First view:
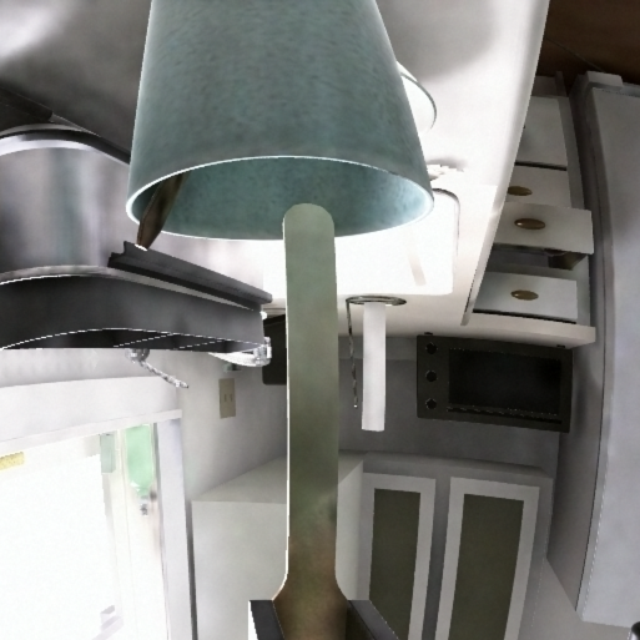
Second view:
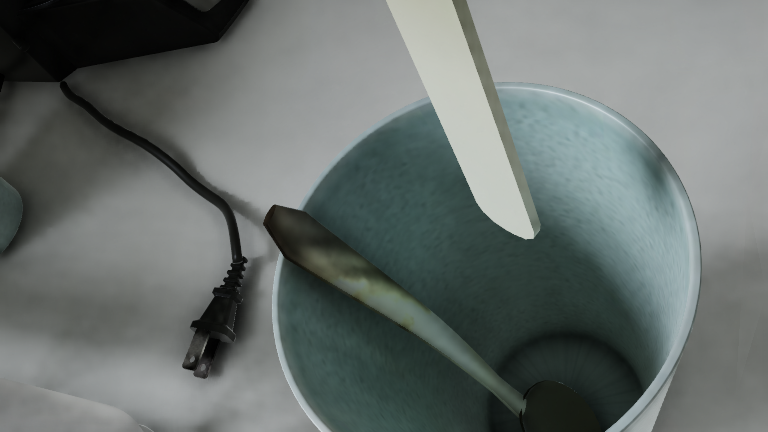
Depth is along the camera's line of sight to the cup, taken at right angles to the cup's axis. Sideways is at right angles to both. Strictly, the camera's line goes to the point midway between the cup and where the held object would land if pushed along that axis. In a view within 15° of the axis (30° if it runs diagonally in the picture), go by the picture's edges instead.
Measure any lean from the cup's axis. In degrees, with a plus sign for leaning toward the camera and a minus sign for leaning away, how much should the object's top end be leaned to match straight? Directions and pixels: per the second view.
+3°
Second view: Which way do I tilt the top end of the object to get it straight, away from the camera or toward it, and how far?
Toward the camera, 3 degrees
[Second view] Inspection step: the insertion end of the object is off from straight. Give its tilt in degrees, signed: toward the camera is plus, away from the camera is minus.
3°
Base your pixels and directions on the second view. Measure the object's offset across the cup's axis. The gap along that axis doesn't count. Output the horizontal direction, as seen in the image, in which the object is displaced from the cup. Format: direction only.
right
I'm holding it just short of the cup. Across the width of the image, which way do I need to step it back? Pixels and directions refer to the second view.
To the left.
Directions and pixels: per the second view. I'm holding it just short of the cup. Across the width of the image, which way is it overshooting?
To the right.
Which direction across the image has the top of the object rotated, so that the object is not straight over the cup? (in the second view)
Right
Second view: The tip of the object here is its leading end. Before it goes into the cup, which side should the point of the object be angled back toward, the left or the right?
It should be angled back toward the right.
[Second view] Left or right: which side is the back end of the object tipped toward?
Right
